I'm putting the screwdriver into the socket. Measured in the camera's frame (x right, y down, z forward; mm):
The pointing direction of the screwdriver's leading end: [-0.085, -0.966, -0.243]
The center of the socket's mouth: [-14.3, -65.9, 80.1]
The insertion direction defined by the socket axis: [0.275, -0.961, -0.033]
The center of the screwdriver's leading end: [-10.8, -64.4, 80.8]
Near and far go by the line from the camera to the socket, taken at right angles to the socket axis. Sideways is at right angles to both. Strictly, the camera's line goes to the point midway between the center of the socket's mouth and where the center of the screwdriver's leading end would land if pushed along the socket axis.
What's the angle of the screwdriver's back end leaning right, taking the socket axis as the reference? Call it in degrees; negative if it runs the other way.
+23.6

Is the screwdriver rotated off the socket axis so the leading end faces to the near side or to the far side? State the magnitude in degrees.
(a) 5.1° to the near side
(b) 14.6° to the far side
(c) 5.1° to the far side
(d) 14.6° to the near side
a

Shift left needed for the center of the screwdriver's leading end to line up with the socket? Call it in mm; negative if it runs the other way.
+4
